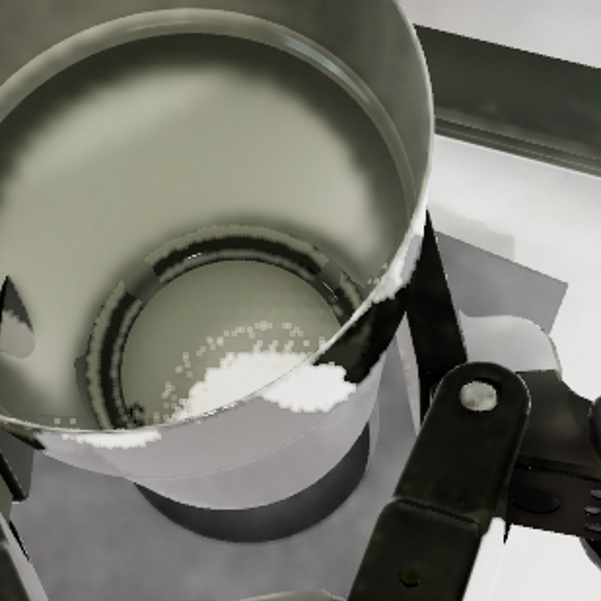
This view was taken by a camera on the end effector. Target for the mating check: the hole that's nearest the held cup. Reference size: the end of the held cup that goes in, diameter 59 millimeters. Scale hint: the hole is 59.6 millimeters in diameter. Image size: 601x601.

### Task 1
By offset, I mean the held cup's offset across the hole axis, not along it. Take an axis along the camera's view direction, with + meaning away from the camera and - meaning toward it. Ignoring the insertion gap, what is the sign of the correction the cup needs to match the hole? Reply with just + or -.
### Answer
+
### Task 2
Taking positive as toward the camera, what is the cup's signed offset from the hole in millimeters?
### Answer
+1 mm
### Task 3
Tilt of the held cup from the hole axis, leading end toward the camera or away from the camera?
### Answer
Away
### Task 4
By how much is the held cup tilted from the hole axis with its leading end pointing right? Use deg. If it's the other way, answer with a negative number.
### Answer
7
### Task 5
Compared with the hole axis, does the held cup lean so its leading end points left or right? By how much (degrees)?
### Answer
Right, 7°
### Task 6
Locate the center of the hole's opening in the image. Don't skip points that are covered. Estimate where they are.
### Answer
x=245, y=409
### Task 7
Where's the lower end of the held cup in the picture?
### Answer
x=233, y=368
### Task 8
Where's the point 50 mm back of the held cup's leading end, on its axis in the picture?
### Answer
x=190, y=279
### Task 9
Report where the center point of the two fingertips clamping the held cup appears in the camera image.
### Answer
x=202, y=245
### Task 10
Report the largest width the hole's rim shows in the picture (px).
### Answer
265 px
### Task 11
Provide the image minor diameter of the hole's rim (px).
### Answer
252 px
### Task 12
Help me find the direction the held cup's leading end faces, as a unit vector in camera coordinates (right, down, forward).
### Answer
[0.15, 0.30, 0.94]
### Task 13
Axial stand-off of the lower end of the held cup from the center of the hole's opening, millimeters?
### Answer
30 mm
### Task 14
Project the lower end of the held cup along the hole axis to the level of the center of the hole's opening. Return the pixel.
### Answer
x=234, y=413
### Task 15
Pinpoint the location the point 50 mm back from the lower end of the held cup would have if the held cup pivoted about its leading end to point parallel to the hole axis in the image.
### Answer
x=231, y=257
